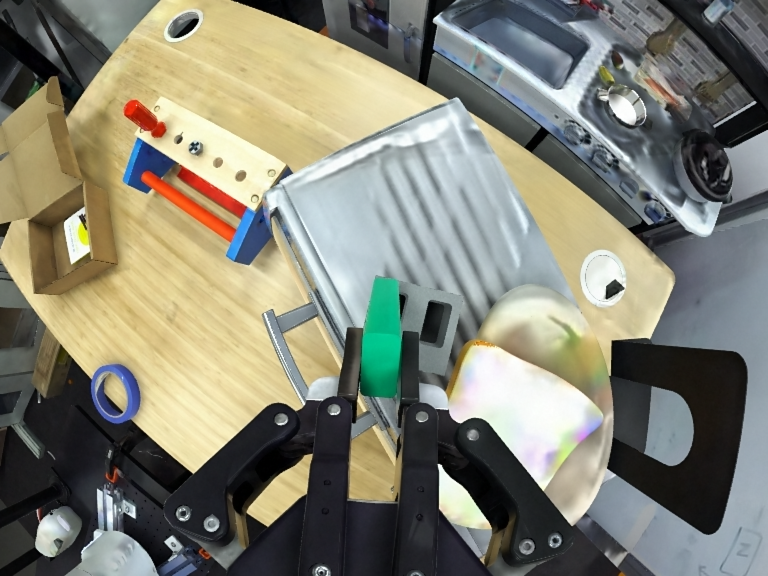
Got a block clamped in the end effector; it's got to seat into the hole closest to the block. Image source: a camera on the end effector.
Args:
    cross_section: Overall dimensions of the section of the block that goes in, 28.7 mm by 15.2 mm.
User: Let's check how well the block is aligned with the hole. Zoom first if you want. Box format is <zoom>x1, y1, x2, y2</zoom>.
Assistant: <zoom>290, 200, 510, 420</zoom>
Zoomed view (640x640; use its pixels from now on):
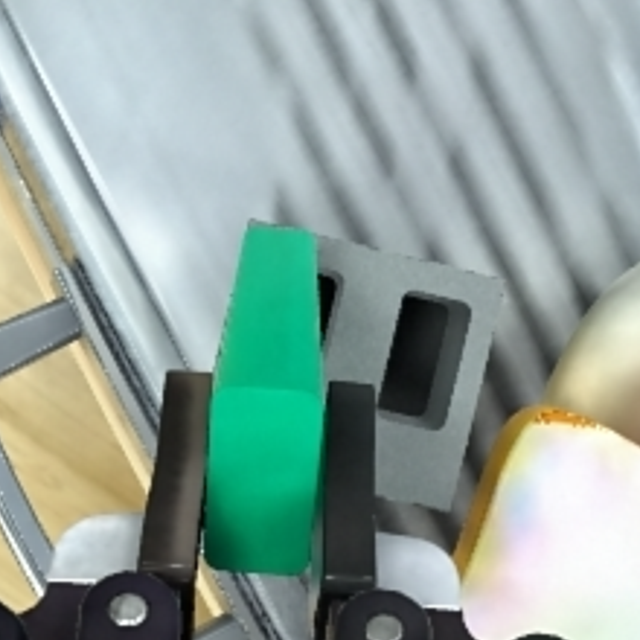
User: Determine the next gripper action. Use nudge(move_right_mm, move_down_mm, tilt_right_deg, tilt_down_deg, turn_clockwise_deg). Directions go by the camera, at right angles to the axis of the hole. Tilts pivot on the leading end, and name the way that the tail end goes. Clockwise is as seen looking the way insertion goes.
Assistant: nudge(4.6, 8.0, 1, -18, 9)
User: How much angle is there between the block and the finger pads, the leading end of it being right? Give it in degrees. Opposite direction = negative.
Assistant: 1
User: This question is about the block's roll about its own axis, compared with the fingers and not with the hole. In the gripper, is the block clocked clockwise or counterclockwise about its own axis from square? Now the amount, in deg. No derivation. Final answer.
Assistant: 1 degree counterclockwise
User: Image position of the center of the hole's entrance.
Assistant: [296, 330]
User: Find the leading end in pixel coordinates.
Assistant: [275, 293]
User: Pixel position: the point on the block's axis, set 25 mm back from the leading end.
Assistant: [272, 331]
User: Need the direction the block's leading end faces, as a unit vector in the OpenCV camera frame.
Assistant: [0.02, -0.26, 0.97]
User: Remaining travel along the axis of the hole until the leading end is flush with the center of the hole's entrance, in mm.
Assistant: Hard to tell from nearly end-on: roughly 3 to 29 mm. A look from the side would settle it.
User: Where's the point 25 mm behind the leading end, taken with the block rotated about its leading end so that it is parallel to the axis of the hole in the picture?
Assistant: [274, 290]
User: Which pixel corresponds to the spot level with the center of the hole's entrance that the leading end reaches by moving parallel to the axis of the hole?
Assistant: [275, 294]
